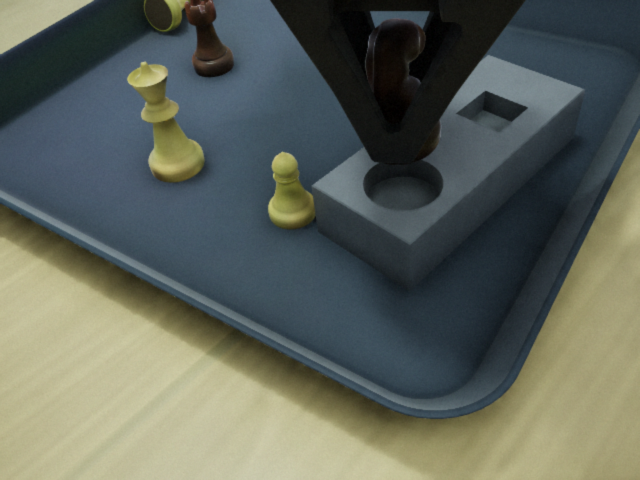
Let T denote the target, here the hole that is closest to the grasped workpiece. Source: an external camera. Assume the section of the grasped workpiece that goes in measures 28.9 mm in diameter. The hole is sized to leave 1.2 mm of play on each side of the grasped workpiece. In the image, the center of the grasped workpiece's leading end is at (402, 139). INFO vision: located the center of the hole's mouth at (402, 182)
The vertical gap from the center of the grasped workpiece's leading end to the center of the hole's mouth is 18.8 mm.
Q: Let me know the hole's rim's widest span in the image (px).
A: 80 px

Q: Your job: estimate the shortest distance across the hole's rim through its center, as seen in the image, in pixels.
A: 53 px

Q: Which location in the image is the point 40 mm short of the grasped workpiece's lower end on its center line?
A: (388, 47)

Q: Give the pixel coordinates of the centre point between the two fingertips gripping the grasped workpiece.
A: (394, 136)

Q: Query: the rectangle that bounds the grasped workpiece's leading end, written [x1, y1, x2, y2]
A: [365, 114, 440, 166]

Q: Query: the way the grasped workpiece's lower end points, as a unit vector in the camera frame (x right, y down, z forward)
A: [0.22, 0.62, 0.75]

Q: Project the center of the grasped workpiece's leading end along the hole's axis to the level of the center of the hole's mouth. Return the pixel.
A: (402, 177)

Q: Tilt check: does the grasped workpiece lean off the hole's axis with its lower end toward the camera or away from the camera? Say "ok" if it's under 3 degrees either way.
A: Away

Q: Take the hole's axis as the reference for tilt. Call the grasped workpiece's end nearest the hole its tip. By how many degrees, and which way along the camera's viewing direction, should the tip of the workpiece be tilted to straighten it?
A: 4.6° toward the camera

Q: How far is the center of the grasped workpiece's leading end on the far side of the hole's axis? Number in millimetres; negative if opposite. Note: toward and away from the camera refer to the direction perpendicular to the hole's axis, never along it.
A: 3

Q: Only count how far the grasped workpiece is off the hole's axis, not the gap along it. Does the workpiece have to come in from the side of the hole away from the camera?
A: Yes
